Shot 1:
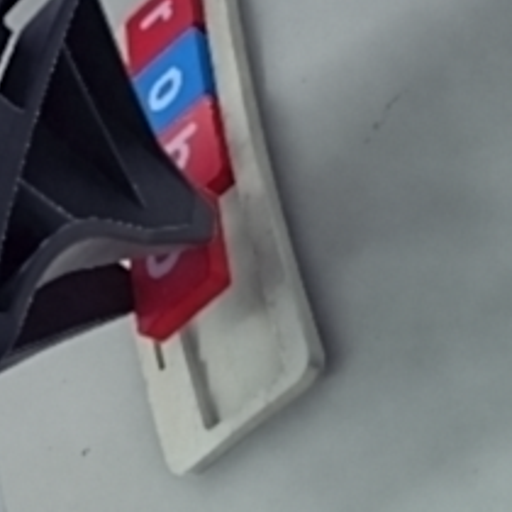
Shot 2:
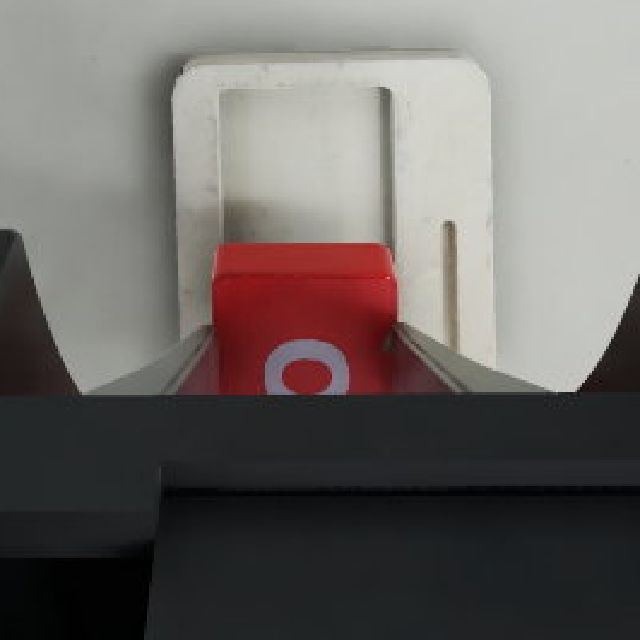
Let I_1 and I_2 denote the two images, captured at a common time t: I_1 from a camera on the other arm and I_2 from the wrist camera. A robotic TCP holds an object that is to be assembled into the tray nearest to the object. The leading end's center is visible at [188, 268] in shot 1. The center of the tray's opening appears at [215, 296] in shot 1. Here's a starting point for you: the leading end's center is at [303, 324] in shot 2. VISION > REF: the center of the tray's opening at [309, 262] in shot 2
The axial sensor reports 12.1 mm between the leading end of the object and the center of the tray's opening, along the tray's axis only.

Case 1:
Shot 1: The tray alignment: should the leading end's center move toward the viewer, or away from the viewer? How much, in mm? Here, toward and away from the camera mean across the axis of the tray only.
toward, 2 mm
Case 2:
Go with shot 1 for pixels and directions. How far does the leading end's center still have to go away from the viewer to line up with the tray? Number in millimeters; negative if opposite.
-2
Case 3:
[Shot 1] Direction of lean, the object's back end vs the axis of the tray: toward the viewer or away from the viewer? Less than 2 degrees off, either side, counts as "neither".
away
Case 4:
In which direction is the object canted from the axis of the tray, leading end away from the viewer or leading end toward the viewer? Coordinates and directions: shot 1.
toward
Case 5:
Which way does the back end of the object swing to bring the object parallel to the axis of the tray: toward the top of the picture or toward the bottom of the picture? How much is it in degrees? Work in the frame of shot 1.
down, 2.7 degrees
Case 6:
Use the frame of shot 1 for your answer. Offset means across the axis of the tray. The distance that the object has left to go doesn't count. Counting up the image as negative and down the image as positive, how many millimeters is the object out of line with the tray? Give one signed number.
-5 mm
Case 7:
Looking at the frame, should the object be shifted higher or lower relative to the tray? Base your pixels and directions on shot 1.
Lower
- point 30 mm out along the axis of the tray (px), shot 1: [144, 271]
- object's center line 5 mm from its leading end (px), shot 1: [176, 263]
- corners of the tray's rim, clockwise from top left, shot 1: [157, 233], [233, 167], [287, 369], [205, 434]
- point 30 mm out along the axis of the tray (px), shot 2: [315, 362]
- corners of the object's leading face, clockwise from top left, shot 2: [214, 241], [391, 242], [390, 405], [218, 404]
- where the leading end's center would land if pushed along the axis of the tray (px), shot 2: [301, 287]
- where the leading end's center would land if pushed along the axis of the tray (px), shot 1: [215, 279]
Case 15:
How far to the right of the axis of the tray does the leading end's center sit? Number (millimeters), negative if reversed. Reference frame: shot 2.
-2
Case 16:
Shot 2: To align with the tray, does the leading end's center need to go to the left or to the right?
right
